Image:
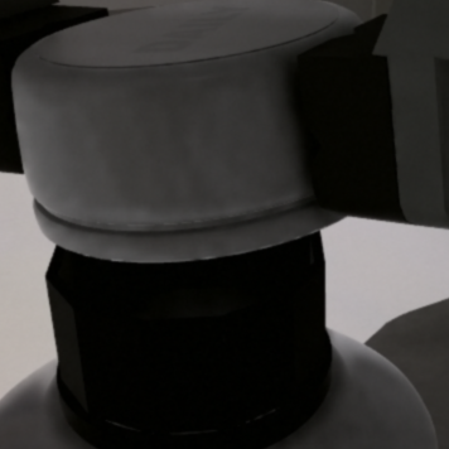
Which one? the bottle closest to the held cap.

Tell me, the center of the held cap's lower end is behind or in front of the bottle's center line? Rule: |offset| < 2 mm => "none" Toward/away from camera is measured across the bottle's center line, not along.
in front

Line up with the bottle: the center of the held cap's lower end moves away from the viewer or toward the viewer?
away

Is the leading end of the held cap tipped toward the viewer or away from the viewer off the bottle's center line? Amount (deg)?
5° toward

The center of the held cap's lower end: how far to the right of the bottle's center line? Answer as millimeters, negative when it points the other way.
3.9

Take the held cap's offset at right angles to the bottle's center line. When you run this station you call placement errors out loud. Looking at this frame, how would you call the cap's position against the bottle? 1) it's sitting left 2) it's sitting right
2

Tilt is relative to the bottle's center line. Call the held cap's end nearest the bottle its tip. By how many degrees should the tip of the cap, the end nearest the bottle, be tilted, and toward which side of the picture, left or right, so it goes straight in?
6° to the left

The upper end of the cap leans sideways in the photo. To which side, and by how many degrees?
Left, 6°

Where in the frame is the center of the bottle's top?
[189, 251]

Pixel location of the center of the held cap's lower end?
[218, 187]

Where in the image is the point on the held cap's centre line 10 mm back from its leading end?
[204, 105]

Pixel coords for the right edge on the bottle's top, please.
[325, 241]

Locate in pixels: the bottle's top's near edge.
[192, 326]

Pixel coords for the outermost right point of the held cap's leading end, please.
[386, 161]

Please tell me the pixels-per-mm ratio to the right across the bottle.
8.1

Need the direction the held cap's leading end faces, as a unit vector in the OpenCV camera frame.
[0.08, 0.92, 0.39]

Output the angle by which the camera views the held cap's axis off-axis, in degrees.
70

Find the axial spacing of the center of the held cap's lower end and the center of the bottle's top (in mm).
11.3

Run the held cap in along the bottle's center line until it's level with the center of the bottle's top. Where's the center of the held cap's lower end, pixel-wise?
[223, 271]

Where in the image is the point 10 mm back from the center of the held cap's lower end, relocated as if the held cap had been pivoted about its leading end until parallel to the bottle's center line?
[213, 106]

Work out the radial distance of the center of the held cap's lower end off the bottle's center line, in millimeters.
6.9
